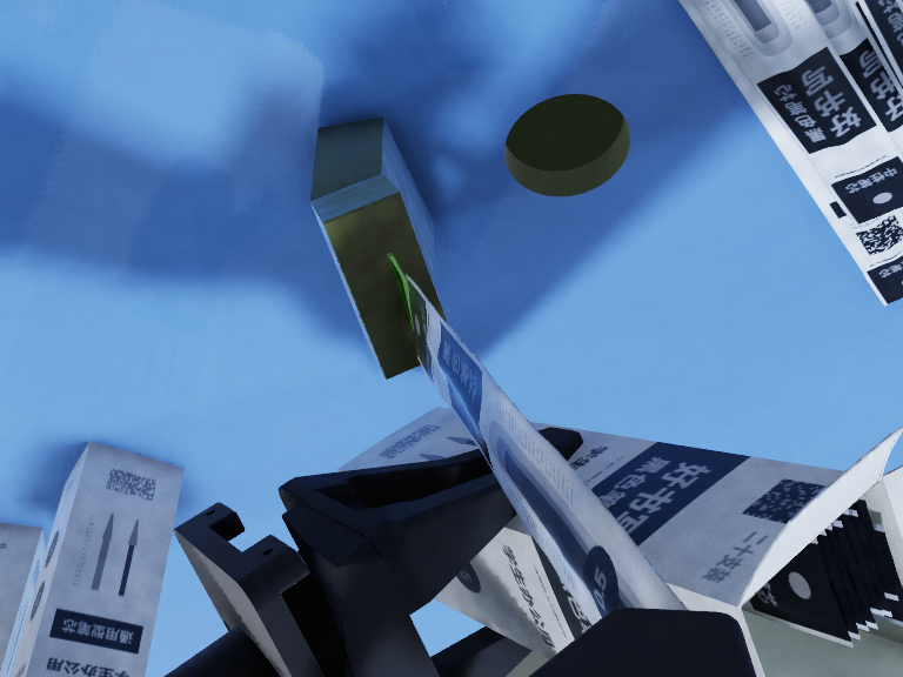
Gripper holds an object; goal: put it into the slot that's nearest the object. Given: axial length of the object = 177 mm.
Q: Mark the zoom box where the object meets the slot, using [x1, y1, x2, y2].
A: [260, 170, 610, 520]
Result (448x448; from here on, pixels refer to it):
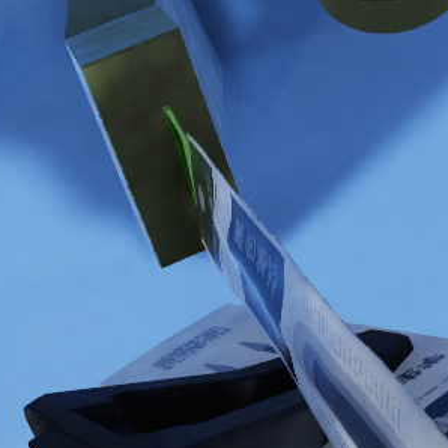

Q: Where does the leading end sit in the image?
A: (194, 187)

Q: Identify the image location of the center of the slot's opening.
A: (192, 165)

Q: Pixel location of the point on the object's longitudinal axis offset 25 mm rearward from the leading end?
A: (220, 222)

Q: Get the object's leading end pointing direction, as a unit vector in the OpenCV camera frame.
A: [-0.24, -0.30, 0.92]

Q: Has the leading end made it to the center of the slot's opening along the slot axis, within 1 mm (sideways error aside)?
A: No

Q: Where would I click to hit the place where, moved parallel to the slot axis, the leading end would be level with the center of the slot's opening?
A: (189, 180)

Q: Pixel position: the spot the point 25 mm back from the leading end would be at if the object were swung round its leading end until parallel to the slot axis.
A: (222, 228)

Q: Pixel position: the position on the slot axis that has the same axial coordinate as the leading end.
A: (197, 173)

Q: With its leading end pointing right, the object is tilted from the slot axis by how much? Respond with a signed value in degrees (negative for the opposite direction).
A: 1

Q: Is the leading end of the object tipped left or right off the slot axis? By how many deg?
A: Right, 1 deg

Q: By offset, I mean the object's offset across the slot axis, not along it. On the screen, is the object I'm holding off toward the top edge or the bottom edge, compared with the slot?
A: bottom

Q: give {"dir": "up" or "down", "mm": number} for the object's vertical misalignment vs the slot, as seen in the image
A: {"dir": "down", "mm": 3.4}

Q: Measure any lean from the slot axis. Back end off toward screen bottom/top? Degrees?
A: Toward screen top, 3°

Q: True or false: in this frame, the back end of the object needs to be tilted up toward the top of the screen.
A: False
